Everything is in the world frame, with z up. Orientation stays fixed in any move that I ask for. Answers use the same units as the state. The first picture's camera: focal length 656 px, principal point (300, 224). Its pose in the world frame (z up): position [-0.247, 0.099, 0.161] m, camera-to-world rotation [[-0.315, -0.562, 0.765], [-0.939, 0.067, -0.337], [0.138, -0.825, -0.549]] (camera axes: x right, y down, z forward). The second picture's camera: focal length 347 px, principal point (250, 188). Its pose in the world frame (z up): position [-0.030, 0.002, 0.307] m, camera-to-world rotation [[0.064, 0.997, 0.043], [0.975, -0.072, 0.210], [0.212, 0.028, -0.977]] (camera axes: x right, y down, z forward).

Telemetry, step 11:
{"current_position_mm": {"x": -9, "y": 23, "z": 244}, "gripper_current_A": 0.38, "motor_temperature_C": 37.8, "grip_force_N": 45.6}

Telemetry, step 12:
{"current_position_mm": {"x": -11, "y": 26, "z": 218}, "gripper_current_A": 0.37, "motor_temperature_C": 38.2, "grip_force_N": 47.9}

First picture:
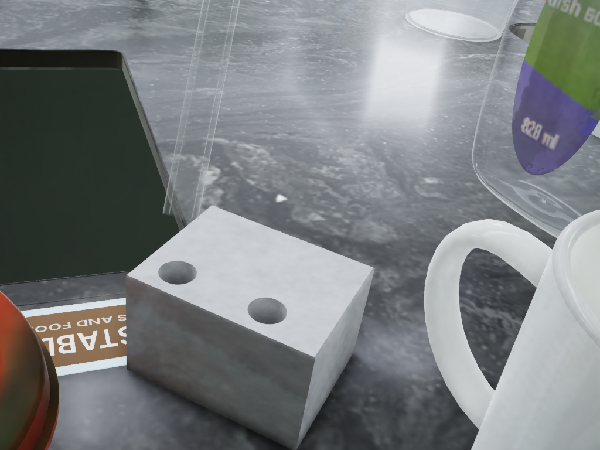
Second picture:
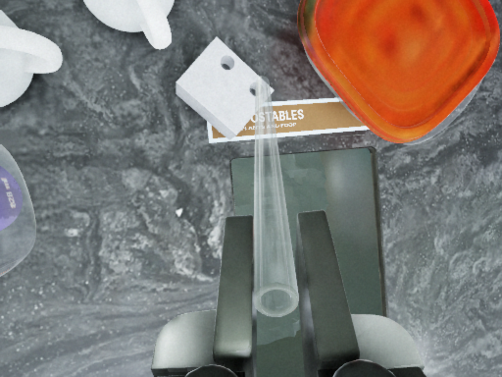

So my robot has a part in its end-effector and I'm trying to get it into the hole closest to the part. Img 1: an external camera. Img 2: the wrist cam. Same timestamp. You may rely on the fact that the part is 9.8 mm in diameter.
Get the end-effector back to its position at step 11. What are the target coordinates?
{"x": -9, "y": 23, "z": 244}
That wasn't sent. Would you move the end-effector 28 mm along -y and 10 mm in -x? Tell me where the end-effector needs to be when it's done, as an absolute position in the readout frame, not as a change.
{"x": -21, "y": -2, "z": 218}
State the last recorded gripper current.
0.37 A
